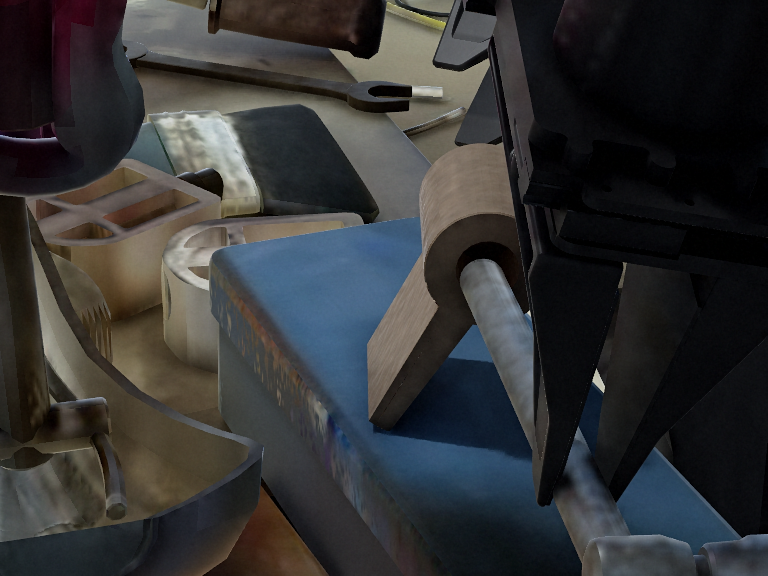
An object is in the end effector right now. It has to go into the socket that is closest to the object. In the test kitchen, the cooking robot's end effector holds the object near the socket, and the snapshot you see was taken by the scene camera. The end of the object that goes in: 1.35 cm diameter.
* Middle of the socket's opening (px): (487, 270)
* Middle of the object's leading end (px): (481, 278)
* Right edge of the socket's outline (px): (519, 266)
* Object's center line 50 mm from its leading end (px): (509, 339)
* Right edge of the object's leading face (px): (503, 275)
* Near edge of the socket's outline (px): (484, 241)
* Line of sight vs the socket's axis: 26°
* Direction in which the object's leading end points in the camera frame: [-0.13, -0.35, 0.93]
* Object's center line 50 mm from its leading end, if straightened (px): (489, 356)
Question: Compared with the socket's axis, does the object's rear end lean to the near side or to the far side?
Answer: Near side
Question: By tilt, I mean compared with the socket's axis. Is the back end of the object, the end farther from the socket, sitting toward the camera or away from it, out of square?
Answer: Toward the camera
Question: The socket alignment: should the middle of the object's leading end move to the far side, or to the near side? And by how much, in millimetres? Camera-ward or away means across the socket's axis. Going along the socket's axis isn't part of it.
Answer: Near side, 1.7 mm
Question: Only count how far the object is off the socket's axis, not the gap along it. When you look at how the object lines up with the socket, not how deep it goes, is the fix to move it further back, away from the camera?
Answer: No
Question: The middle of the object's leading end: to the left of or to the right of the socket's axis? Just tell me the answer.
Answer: Left
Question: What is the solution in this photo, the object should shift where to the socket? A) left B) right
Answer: B
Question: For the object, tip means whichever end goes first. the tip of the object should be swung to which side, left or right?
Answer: right
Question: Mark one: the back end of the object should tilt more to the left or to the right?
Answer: left
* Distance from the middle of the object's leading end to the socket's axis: 2.8 mm
